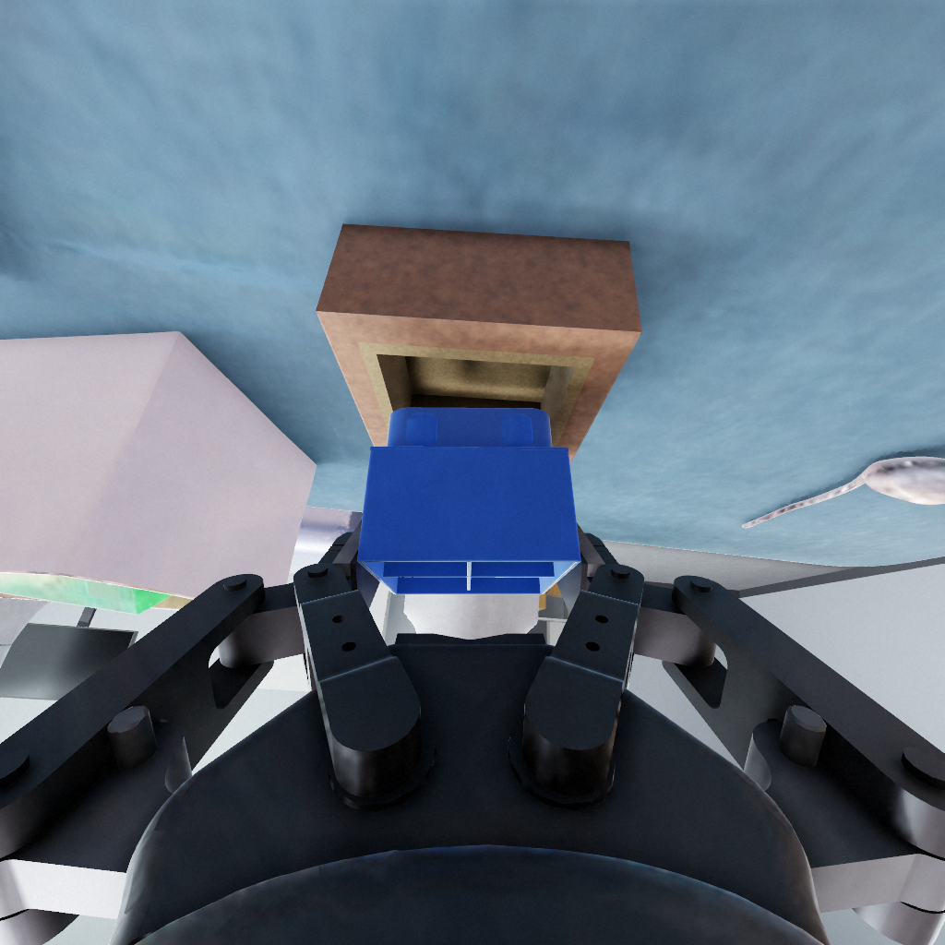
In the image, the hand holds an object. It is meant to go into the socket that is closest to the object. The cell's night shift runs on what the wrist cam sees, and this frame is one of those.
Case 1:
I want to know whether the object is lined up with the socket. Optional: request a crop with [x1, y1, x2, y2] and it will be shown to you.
[290, 230, 670, 610]
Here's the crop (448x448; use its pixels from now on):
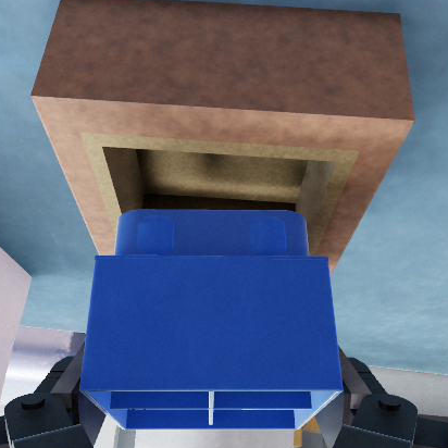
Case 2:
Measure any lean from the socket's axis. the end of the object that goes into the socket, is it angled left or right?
left
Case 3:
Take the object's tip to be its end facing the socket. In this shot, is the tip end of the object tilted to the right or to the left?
It's tilted to the left.
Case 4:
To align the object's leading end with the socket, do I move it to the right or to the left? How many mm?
0.7 mm right
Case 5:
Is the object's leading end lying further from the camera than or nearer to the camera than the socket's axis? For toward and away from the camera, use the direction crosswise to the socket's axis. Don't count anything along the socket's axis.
Further
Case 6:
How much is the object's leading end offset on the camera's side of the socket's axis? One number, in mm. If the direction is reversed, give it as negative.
-4.3
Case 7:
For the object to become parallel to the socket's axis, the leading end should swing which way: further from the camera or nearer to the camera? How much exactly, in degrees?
0 degrees
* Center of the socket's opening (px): x=216, y=218
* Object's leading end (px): x=211, y=256
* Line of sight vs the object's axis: 61 degrees
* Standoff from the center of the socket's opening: 12.9 mm
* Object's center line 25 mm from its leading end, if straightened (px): x=206, y=323
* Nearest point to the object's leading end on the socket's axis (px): x=214, y=250
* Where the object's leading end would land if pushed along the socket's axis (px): x=214, y=224
